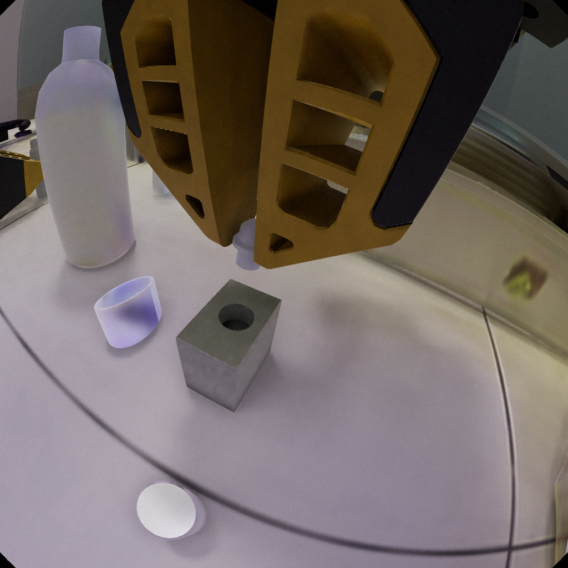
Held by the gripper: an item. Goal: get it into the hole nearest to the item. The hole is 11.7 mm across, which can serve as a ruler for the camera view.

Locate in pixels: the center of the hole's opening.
(236, 316)
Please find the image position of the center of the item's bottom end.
(248, 262)
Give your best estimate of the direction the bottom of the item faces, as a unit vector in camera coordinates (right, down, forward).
[-0.26, 0.76, 0.59]
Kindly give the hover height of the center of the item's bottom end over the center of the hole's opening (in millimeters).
20.1 mm
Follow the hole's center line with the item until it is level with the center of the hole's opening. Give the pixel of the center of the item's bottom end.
(243, 311)
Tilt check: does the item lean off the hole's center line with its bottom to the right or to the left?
Left
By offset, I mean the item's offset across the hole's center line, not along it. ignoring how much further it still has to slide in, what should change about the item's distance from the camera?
make it closer
